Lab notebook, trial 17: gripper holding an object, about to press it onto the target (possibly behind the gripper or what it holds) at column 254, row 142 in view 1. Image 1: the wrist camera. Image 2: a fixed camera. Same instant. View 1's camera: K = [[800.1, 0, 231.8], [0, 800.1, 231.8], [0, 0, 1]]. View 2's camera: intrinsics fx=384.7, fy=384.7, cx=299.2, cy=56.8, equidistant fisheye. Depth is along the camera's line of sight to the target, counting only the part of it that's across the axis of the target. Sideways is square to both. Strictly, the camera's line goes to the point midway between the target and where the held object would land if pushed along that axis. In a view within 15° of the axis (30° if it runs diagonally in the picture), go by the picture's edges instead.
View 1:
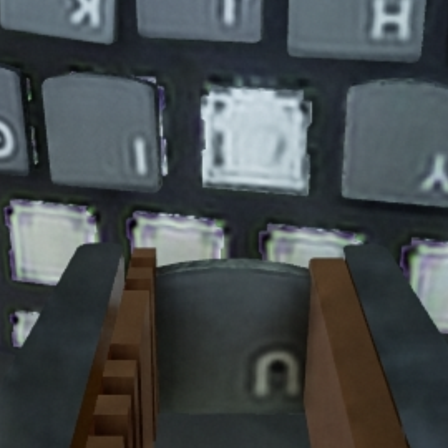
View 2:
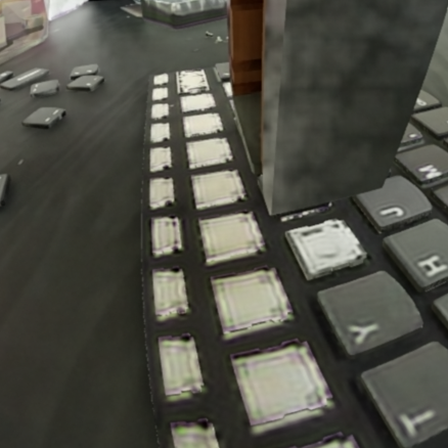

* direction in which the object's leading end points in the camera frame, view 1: [-0.02, -0.41, 0.91]
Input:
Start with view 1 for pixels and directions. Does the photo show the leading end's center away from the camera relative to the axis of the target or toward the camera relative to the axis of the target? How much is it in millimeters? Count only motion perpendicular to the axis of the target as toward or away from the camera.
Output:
away, 5 mm
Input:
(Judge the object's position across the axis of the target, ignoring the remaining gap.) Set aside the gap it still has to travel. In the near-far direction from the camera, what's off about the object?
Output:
It's too far from the camera.
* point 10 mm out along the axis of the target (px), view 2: (326, 210)
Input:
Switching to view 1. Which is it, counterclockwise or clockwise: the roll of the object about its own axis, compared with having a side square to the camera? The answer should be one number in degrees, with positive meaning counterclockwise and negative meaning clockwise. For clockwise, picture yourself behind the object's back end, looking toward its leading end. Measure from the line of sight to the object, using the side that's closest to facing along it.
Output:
-2.5
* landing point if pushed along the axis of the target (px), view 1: (293, 203)
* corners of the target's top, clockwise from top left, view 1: (200, 86), (311, 93), (307, 196), (202, 187)
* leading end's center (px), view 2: (292, 127)
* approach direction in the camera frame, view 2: [0.03, 0.95, 0.31]
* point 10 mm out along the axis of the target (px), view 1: (236, 168)
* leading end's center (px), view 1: (231, 333)
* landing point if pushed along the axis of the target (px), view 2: (298, 272)
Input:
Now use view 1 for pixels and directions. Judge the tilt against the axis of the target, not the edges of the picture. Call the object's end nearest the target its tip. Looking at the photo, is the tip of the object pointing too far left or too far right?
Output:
It's pointing too far left.
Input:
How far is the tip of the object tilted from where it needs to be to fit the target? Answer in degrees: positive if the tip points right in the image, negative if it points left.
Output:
-13.4°
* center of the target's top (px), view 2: (325, 244)
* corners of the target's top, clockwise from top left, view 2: (285, 231), (341, 217), (369, 257), (307, 276)
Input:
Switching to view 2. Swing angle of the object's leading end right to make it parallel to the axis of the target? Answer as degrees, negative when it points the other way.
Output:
4.5
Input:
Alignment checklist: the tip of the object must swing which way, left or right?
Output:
right
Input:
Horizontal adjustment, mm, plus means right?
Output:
5 mm
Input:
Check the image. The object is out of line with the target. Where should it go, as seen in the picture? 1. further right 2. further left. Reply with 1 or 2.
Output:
1
